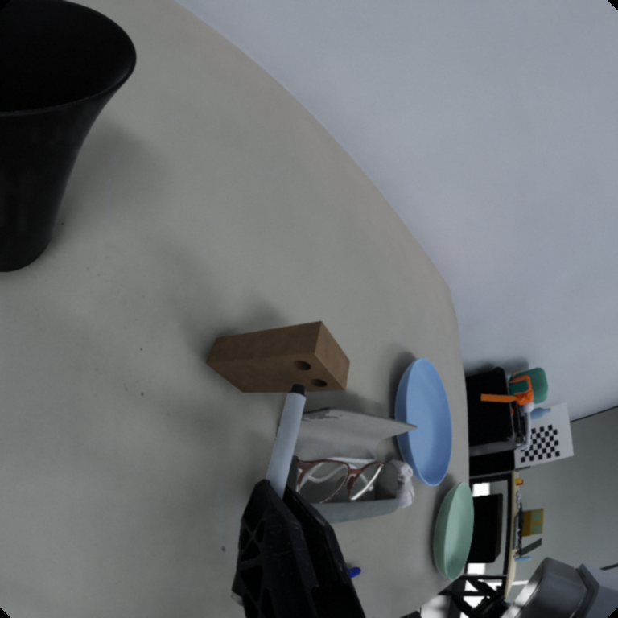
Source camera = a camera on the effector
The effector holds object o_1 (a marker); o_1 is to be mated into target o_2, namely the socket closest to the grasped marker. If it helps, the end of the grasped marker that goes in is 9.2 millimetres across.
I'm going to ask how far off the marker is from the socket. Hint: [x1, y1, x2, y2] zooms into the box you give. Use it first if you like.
[240, 320, 360, 440]
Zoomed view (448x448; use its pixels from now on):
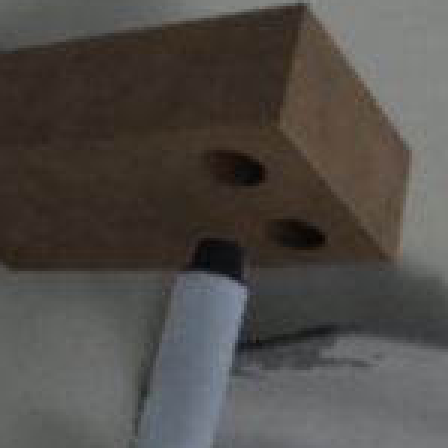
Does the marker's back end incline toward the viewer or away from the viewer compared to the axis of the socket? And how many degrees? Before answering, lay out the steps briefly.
Leading end at x=221, y=246
20 mm back along its center line: x=188, y=384
If it were straight, that would be at x=188, y=383
The difference has a component of 0.9 px away from the viewer
At about 2.18 px/mm, that's 0.9 / 2.18 = 0.4 mm
Its back end leans asin(0.4 / 20) = 1° that way, so its leading end points toward the viewer
Final answer: 1° away
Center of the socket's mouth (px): x=230, y=168
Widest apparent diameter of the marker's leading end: 55 px
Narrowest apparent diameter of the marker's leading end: 21 px
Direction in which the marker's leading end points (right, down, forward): [0.20, -0.77, 0.61]
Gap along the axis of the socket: 13.0 mm
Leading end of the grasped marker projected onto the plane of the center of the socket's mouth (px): x=241, y=164
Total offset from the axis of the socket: 2.4 mm
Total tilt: 1°
